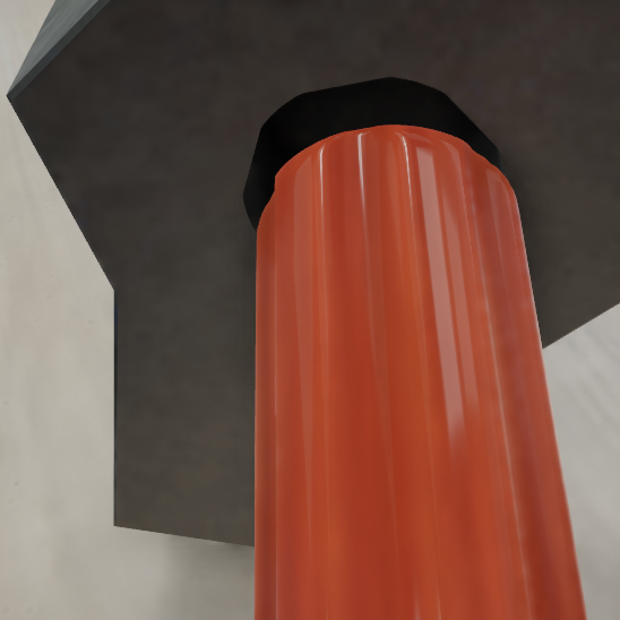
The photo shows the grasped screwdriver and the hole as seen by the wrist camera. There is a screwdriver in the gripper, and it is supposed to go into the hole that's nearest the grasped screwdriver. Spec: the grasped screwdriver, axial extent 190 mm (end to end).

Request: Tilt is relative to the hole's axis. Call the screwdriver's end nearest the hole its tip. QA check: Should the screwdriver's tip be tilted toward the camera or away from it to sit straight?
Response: The tip should be tilted 16° away from the camera.
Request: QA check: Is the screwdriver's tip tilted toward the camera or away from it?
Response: The tip is tilted 16° toward the camera.
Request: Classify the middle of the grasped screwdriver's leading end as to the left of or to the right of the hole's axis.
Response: Right
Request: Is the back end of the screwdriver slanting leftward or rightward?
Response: It slants rightward.
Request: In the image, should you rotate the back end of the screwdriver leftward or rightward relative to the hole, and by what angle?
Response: Leftward, 2°
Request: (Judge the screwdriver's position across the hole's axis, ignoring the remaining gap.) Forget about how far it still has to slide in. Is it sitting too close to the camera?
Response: Yes
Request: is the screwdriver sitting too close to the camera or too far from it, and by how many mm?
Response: too close to the camera, 7.4 mm
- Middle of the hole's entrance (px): (374, 193)
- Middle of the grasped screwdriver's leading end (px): (385, 192)
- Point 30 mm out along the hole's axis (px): (379, 360)
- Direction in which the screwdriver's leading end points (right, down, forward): [-0.09, -0.86, 0.51]
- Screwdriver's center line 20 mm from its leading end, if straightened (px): (390, 310)
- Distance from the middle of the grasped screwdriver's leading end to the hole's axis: 7.5 mm
